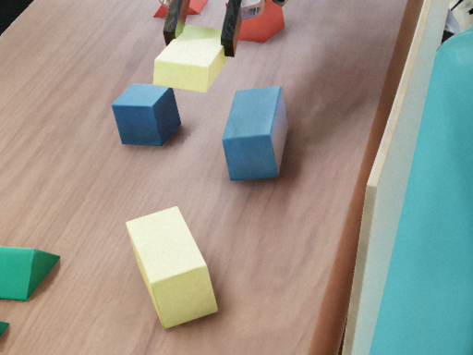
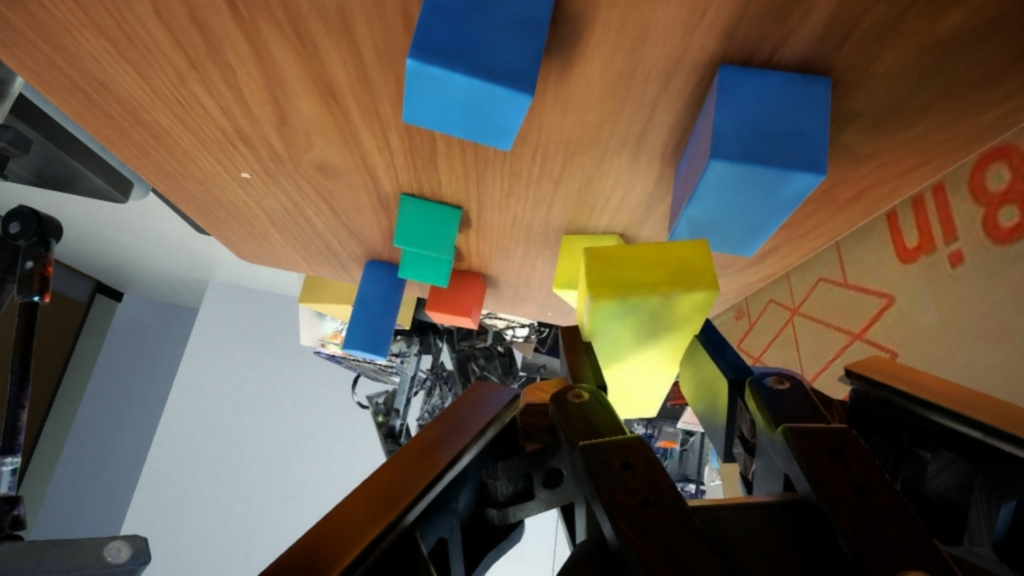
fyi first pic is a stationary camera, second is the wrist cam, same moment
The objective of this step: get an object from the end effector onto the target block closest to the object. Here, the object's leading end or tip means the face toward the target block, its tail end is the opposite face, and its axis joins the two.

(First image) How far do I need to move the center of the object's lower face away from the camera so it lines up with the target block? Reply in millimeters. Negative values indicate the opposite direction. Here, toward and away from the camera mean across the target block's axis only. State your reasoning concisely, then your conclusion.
The first image: leading end at [194, 68], target block at [252, 111]
The second image: leading end at [623, 325], target block at [733, 216]
Let g be the gap along the axis, d the offset away from the first image's camera, and s the offset to the right in the first image
s ≈ -27.5 mm
In the first image it looks 30.0 mm out along the axis: 0.89 g + 0.46 d + 0.01 s = 30.0
In the second image it looks 33.7 mm out along the axis: 0.91 g - 0.42 d - 0.01 s = 33.7
Solving: g = 35.5 mm, d = -2.8 mm
Final answer: 2.8
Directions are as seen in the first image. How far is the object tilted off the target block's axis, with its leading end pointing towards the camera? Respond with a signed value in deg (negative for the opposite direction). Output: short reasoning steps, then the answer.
If it were straight, the object would be seen about 66° from end-on
It's seen about 75° from end-on
Its tail end leans 75 - 66 = 9° farther from the camera, so its leading end points closer to the camera
Final answer: 9
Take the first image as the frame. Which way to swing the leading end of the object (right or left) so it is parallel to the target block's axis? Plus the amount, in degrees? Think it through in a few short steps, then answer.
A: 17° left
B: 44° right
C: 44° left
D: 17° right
Leading end at [194, 68]
10 mm back along its center line: [196, 51]
If it were straight, that would be at [191, 53]
The difference has a component of 5.3 px right
At about 1.77 px/mm, that's 5.3 / 1.77 = 3.0 mm
Its tail end leans asin(3.0 / 10) = 17° that way, so its leading end points left
Final answer: D
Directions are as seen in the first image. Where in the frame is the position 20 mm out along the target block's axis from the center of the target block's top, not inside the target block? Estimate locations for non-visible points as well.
[246, 81]
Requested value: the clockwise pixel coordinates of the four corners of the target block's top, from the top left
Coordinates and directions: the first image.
[235, 89], [282, 85], [270, 134], [220, 139]
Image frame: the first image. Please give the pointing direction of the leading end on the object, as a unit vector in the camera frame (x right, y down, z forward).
[-0.10, 0.93, 0.35]
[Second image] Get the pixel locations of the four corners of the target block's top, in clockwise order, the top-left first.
[708, 159], [830, 177], [751, 259], [664, 244]
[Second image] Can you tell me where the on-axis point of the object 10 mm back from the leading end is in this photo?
[628, 357]
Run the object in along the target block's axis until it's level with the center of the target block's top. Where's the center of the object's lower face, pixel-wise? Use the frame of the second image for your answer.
[639, 215]
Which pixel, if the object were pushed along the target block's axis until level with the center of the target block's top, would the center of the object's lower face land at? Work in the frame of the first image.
[206, 123]
